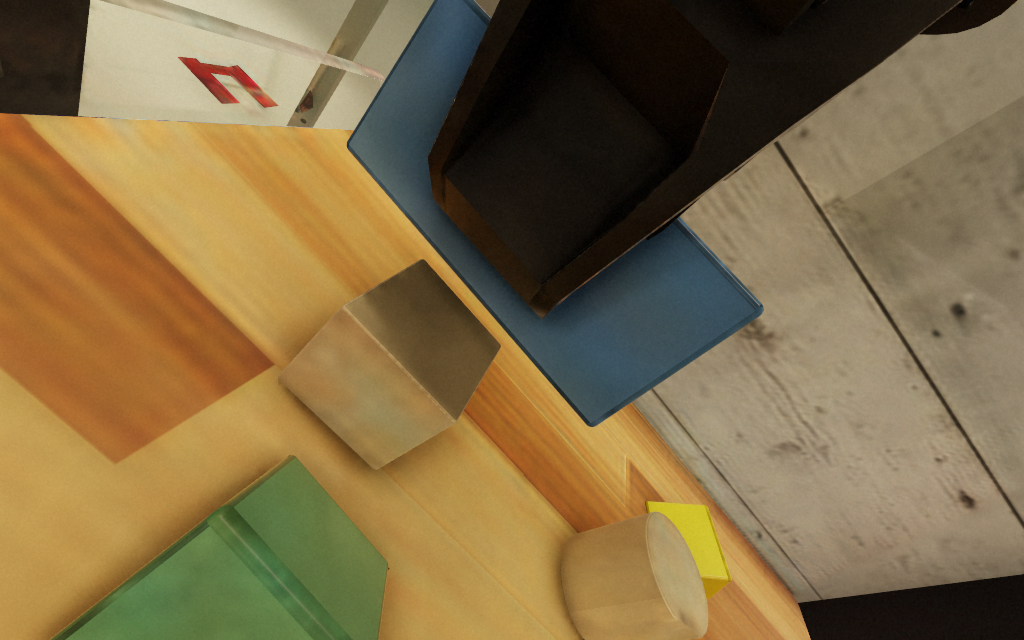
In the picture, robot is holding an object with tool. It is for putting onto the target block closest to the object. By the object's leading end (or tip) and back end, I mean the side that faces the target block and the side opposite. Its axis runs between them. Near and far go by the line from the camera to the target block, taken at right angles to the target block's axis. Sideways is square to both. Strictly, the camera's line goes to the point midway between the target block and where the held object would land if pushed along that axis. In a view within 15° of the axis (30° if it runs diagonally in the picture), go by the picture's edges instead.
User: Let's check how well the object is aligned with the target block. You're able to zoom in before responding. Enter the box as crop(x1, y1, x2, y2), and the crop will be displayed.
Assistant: crop(240, 100, 730, 590)
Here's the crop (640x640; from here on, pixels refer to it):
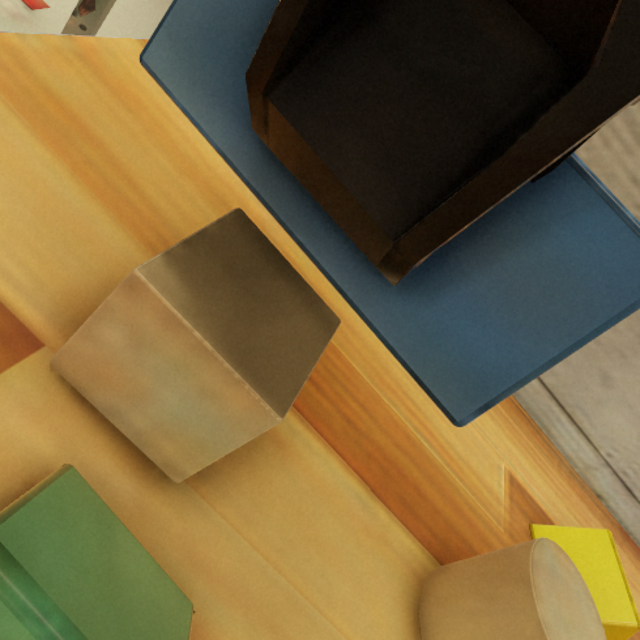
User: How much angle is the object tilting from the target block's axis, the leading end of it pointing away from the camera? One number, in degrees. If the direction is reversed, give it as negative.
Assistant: -7
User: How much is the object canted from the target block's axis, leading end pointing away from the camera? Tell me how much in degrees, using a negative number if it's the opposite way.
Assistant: -7
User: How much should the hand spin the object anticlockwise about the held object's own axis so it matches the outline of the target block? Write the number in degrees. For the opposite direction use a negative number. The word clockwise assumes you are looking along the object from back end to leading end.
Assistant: 13
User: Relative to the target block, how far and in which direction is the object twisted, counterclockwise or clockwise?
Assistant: It's twisted 13° clockwise.
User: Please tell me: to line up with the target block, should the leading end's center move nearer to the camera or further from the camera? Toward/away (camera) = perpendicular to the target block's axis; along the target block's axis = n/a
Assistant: nearer
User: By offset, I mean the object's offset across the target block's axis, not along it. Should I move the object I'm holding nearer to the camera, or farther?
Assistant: I should move it nearer.
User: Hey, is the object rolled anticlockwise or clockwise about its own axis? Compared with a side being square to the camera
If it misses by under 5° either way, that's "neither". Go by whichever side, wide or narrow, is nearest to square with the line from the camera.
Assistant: clockwise
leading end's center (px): (333, 229)
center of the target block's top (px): (259, 299)
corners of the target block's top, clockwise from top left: (130, 266), (239, 202), (345, 321), (285, 425)
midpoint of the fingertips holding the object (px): (377, 208)
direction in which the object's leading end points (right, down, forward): [-0.68, 0.63, 0.38]
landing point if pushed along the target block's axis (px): (258, 291)
